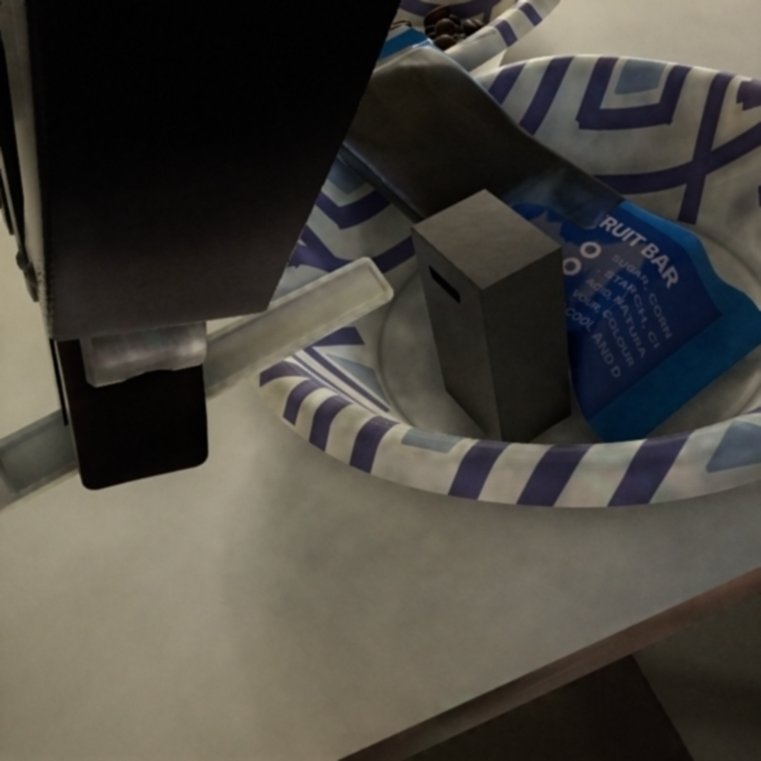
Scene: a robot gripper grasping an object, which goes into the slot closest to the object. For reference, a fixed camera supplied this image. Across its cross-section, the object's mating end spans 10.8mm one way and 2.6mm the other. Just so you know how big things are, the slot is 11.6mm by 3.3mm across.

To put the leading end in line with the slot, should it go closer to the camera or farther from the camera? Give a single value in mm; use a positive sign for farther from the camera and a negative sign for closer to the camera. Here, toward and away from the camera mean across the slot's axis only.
1.2
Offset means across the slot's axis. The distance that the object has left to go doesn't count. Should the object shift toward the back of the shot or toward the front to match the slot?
Toward the back
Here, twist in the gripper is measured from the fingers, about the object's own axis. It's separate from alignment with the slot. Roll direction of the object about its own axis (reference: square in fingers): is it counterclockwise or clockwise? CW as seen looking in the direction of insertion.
clockwise
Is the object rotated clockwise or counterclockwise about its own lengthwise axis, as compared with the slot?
clockwise
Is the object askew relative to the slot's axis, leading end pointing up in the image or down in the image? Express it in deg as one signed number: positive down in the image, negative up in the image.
-0.7
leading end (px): (382, 276)
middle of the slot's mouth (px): (444, 285)
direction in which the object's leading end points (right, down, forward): [0.85, -0.48, 0.20]
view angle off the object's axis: 74.6°
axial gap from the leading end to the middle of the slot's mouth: 10.9 mm
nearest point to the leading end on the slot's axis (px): (397, 310)
